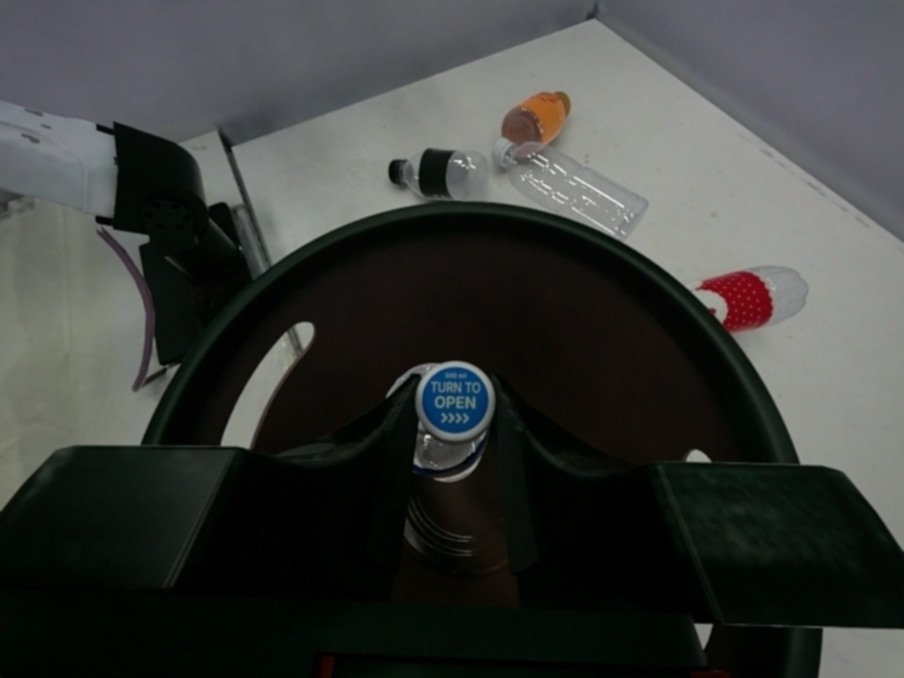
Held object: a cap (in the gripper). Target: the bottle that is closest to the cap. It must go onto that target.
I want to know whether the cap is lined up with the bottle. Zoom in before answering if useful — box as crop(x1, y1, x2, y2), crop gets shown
crop(360, 280, 570, 490)
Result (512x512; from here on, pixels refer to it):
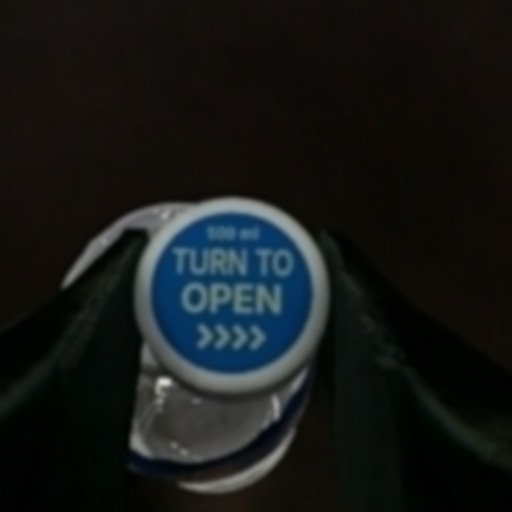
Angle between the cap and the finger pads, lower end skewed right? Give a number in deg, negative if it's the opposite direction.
0
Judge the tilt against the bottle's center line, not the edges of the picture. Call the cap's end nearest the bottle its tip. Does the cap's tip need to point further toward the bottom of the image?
Yes
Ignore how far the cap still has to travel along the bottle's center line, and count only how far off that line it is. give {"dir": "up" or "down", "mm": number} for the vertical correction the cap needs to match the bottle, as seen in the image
{"dir": "up", "mm": 7.0}
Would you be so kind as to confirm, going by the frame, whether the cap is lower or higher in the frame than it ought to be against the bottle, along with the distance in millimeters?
Lower, 7.0 mm
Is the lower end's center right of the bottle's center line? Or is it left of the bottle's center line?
Right
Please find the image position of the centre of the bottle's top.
x=159, y=275
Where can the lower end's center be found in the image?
x=233, y=307
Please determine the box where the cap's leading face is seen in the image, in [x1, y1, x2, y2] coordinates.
[141, 218, 325, 403]
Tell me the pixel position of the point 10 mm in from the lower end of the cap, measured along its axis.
x=232, y=296
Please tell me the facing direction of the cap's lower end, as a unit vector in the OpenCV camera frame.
[0.03, 0.36, 0.93]
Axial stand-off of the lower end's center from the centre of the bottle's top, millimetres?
4.6 mm
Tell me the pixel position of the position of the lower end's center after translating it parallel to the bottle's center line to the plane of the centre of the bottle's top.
x=234, y=313
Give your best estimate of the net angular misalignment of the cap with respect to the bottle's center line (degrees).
3
